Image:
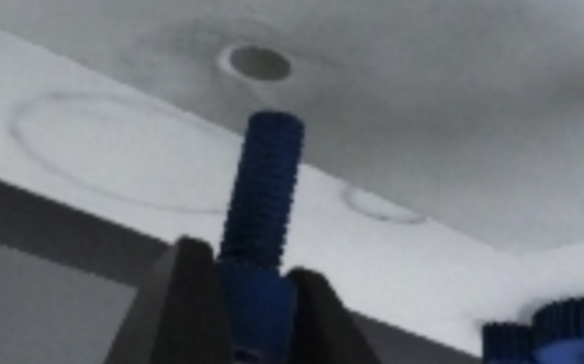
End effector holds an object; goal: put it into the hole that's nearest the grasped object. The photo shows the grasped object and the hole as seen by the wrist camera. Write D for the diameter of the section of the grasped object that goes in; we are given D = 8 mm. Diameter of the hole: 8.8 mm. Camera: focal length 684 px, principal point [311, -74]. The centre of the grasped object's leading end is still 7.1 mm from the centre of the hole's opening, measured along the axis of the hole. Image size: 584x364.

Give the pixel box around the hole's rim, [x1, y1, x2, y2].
[229, 47, 289, 81]

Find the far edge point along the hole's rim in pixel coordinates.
[256, 80]

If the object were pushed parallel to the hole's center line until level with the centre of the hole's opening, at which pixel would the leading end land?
[286, 79]

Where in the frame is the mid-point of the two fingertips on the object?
[247, 269]

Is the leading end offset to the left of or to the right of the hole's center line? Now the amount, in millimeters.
right, 4.3 mm

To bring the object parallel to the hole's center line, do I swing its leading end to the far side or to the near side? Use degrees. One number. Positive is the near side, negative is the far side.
0

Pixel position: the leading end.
[277, 124]

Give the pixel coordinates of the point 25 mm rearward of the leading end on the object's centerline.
[236, 325]

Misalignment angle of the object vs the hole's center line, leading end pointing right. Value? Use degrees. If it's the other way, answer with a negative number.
0

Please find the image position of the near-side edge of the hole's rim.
[262, 49]

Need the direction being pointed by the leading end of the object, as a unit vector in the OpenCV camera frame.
[0.15, -0.73, 0.67]

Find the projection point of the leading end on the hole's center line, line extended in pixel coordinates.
[248, 109]

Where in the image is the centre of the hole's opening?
[259, 65]

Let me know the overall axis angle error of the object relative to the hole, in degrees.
0°
